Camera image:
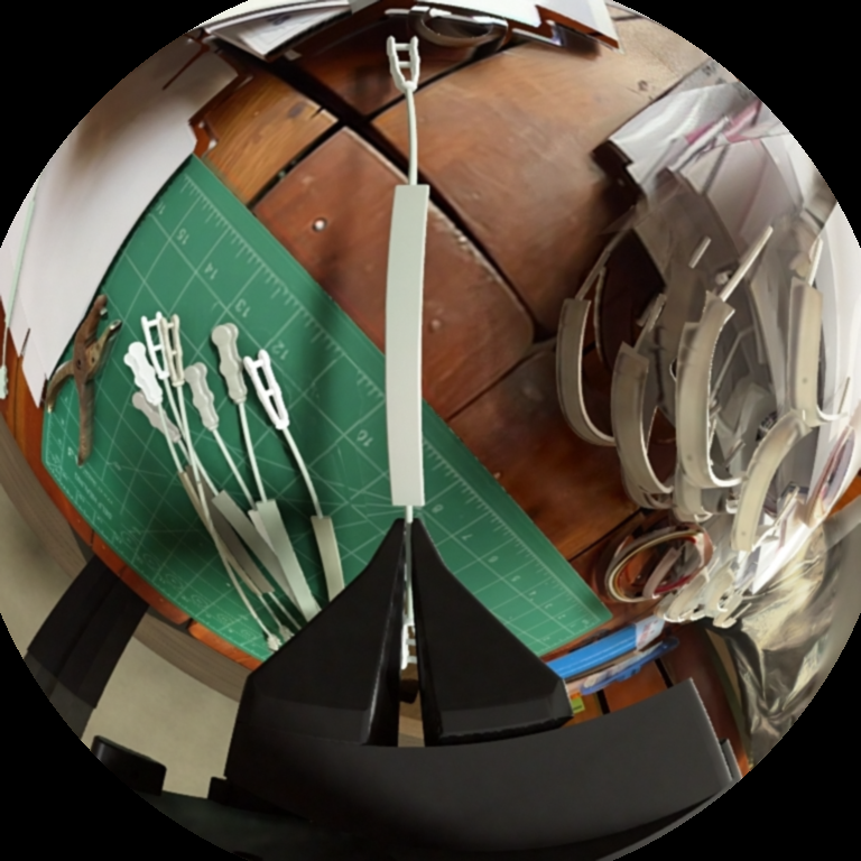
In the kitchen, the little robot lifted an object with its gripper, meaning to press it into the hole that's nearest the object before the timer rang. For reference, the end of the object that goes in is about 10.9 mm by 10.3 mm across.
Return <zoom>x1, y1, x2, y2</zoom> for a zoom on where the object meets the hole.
<zoom>350, 610, 470, 730</zoom>
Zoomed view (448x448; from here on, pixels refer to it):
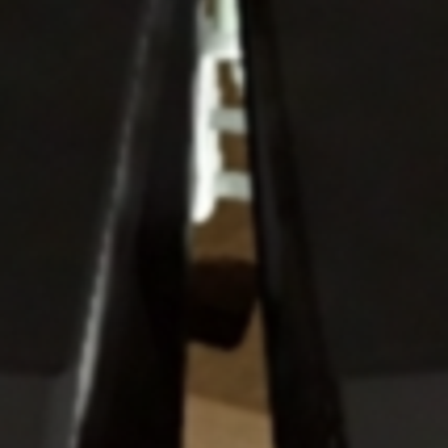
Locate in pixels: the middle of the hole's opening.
(205,297)
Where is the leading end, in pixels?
(240,205)
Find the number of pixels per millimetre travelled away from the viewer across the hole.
6.8
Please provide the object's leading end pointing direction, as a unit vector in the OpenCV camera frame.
[0.03, 0.98, 0.22]
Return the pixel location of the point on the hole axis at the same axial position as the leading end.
(195,251)
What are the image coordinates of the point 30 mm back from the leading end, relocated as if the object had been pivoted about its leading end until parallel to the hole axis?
(225,90)
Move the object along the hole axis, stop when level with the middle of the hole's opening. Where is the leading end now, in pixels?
(246,254)
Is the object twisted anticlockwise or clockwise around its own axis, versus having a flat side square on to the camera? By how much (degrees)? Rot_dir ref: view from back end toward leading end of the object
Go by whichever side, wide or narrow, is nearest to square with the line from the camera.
Clockwise, 15.7 degrees
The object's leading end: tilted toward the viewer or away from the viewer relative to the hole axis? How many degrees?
Toward, 11.7 degrees
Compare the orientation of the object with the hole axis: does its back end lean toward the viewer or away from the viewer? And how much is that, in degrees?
Away, 11.7 degrees
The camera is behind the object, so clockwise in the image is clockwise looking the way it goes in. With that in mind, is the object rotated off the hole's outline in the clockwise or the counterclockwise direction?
It's rotated off in the counterclockwise direction.
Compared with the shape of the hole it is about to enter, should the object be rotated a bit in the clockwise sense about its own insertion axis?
Yes
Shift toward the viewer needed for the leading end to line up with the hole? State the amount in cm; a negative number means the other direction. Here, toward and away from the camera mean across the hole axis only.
0.54
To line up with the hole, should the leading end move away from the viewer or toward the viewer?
Toward
